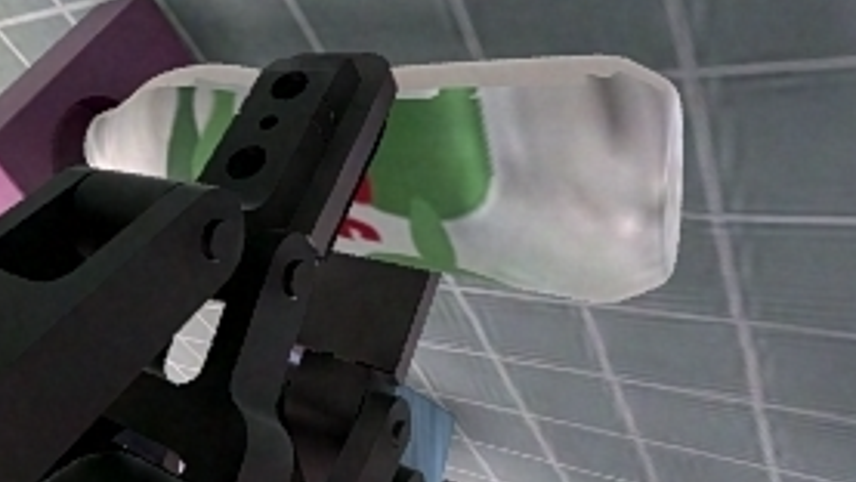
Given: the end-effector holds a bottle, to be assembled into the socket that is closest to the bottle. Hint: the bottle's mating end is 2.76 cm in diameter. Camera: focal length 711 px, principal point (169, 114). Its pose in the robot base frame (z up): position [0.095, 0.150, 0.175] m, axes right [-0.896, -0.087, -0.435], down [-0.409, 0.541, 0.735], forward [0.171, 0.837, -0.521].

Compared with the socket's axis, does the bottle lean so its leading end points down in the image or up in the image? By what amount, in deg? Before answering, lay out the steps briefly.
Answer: Leading end at (107, 144)
50 mm back along its center line: (277, 155)
If it were straight, that would be at (259, 125)
The difference has a component of 33.1 px down in the image
At about 4.87 px/mm, that's 33.1 / 4.87 = 6.8 mm
Its back end leans asin(6.8 / 50) = 8° that way, so its leading end points up in the image
Answer: 8 deg up
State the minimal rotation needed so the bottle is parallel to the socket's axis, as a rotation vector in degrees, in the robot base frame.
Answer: [1, -1, 10]
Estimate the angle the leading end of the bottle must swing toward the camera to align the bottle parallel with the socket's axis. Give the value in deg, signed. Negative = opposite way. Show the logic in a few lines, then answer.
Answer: If it were straight, the bottle would be seen about 38° from end-on
It's seen about 45° from end-on
Its back end leans 45 - 38 = 7° away from the camera, so its leading end points toward the camera
Answer: -7
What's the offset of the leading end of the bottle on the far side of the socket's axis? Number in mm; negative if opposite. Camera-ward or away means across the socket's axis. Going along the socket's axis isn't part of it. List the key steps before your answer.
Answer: Leading end at (107, 144), socket at (102, 156)
Gap along the axis ≈ 1.7 mm
Pushed straight in, it lands at (103, 145)
Its miss has a component of 1.6 px away from the camera
Scale that way ≈ 3.11 px/mm
Offset = 1.6 / 3.11 = 0.5 mm
Answer: 0.5
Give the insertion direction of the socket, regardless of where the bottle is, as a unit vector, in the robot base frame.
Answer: [0.69, 0.72, 0.00]
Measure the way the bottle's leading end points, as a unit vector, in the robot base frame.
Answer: [0.81, 0.59, -0.01]
